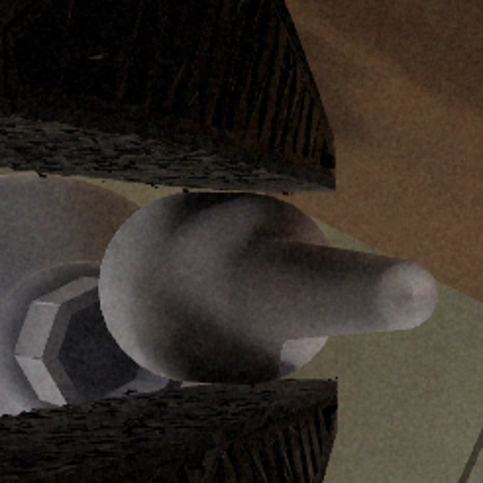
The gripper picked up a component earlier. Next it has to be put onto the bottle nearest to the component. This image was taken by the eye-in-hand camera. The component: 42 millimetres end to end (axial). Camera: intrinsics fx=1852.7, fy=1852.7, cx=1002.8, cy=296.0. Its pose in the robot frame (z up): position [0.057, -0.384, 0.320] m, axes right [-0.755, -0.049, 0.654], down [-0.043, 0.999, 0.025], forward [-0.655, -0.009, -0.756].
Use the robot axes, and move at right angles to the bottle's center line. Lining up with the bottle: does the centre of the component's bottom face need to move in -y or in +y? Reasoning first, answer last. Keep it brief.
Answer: Move down in the image ≈ 7.3 mm, along [0.08, 1.00, 0.00]
Move away from the camera ≈ -4.4 mm, along [-1.00, 0.08, 0.00]
y: 7.3 × 1.0 + -4.4 × 0.08 = 6.9 mm
Final answer: +y
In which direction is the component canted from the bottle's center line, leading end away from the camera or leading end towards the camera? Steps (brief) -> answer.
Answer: If it were straight, the component would be seen about 17° from end-on
It's seen about 25° from end-on
Its tail end leans 25 - 17 = 8° away from the camera, so its leading end points towards the camera
Final answer: Towards
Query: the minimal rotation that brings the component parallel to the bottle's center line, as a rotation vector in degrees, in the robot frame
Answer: [-1, 7, 0]
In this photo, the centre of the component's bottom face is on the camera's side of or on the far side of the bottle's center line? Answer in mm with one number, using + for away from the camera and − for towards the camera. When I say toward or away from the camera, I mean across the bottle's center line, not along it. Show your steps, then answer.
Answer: Leading end at (191, 286), bottle at (120, 350)
Gap along the axis ≈ 5.7 mm
Pushed straight on, it lands at (173, 285)
Its miss has a component of 44.3 px away from the camera
Scale that way ≈ 10.15 px/mm
Offset = 44.3 / 10.15 = 4.4 mm
Final answer: +4.4
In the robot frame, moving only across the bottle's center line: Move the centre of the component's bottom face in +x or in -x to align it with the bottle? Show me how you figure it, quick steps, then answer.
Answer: Move down in the image ≈ 7.3 mm, along [0.08, 1.00, 0.00]
Move away from the camera ≈ -4.4 mm, along [-1.00, 0.08, 0.00]
x: 7.3 × 0.08 + -4.4 × -1.0 = 5.0 mm
Final answer: +x
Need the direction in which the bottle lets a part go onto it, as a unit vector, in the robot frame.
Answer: [0.00, 0.00, -1.00]
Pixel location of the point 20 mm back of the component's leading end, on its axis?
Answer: (287, 290)
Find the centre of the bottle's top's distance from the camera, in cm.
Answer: 21.2 cm
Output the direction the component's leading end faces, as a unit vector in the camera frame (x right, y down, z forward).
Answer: [-0.75, -0.02, 0.66]
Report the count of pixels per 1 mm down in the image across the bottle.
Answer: 9.7
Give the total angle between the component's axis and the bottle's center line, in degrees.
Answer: 8
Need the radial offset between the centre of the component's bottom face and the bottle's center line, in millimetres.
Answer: 8.5
